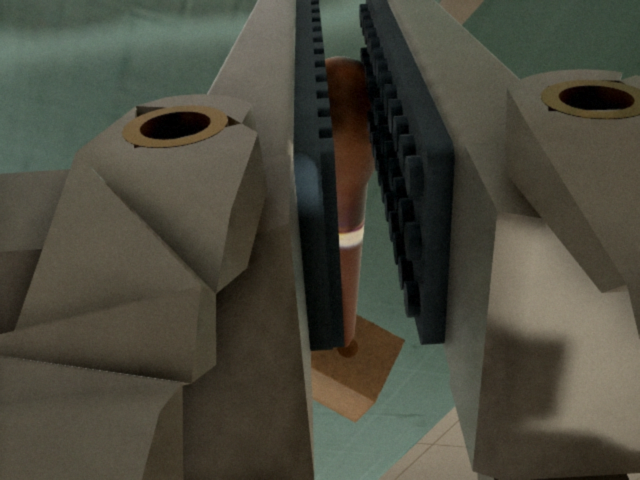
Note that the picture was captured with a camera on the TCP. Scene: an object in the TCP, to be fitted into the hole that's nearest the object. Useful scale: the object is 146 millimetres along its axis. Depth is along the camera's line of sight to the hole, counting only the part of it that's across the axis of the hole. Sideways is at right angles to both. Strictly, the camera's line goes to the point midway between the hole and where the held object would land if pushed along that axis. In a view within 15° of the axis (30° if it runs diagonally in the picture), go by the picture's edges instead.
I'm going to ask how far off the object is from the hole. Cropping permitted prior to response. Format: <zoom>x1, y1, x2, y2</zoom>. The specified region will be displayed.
<zoom>300, 300, 400, 400</zoom>
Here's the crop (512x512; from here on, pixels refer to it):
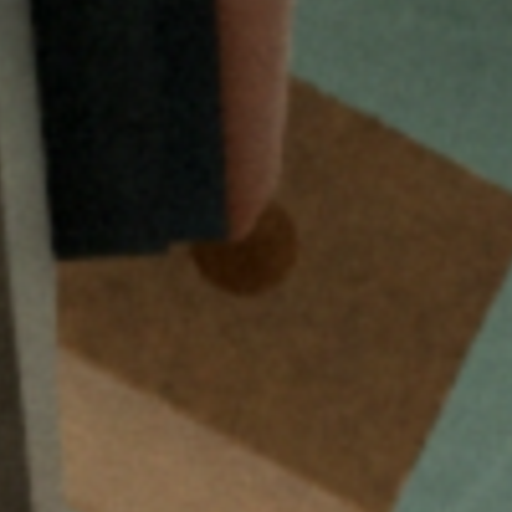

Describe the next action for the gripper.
Swing the object's back end 6.6° right and 4.5° away from the camera, pivoting on its leading end. Shift the object 1.9 mm right and 3.8 mm away from the camera. Then guide it straight in.
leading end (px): (226, 216)
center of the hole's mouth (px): (243, 243)
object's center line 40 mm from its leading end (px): (223, 35)
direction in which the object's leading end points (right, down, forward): [0.04, 0.39, 0.92]
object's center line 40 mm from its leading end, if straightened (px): (324, 26)
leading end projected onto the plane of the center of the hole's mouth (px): (195, 276)
